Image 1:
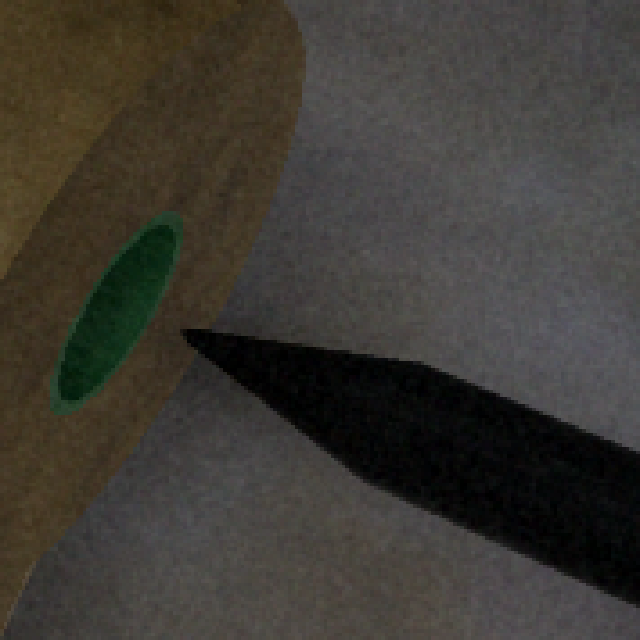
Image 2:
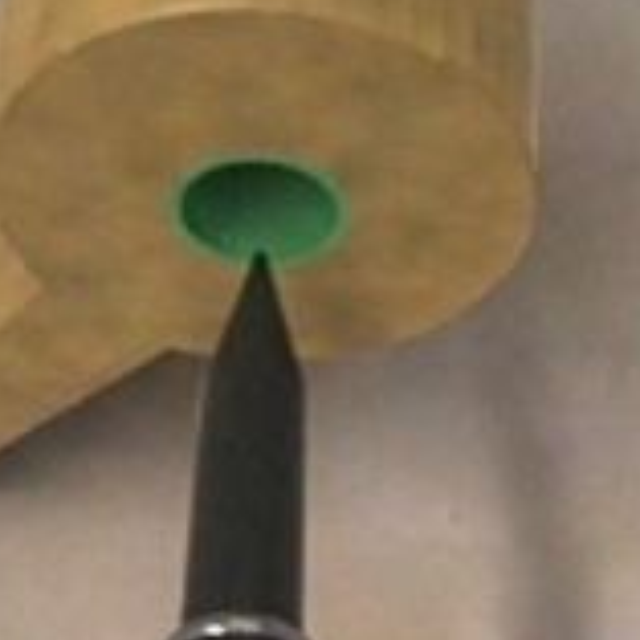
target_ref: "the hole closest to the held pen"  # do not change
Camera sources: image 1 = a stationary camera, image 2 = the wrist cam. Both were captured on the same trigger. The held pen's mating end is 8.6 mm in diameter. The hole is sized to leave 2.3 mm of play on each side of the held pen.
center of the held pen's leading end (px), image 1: [181, 331]
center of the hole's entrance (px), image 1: [117, 313]
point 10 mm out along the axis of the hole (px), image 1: [248, 389]
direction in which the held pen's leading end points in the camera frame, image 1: [-0.88, -0.36, 0.31]
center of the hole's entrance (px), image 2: [258, 212]
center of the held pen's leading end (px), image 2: [261, 248]
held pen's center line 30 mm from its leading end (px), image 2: [246, 541]
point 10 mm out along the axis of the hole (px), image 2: [253, 316]
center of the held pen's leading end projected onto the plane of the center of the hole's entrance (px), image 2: [263, 201]
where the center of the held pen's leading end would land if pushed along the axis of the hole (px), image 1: [121, 297]

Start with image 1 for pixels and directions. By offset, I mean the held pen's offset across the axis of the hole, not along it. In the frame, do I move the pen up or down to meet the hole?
down

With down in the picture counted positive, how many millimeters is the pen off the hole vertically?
-1 mm

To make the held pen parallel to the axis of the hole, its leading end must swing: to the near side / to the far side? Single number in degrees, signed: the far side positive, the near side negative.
-11

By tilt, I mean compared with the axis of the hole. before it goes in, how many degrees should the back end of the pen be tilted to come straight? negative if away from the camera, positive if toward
-11°

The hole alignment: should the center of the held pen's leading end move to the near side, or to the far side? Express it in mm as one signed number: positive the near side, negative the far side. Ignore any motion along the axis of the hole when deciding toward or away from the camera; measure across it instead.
-1

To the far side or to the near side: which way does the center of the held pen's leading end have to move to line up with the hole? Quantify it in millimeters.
far side, 1 mm

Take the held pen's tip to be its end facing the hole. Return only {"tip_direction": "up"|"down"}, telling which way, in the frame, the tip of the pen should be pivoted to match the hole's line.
{"tip_direction": "up"}
